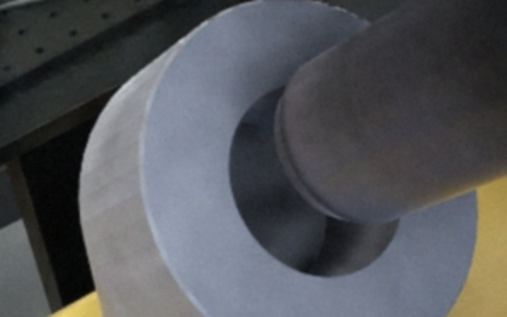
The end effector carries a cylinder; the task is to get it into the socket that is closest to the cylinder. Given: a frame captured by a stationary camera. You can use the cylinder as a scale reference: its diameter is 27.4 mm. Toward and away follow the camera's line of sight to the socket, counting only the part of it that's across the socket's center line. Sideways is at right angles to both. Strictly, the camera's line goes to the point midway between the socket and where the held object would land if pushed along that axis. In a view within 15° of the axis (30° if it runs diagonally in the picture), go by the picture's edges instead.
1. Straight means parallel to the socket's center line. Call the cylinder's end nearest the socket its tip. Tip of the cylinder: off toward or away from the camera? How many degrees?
Toward, 9°
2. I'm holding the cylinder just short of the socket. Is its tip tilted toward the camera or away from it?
Toward the camera.
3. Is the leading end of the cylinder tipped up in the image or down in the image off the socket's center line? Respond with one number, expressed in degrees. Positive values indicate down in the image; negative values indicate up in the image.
1
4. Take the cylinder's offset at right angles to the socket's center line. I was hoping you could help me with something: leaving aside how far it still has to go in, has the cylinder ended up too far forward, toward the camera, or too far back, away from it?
back
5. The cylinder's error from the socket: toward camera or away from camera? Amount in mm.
Away from camera, 1.4 mm.
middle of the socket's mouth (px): [317, 178]
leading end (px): [334, 147]
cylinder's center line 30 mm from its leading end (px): [492, 71]
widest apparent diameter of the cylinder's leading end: 158 px
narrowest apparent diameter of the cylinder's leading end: 111 px
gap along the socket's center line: 5.0 mm
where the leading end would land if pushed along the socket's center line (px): [315, 156]
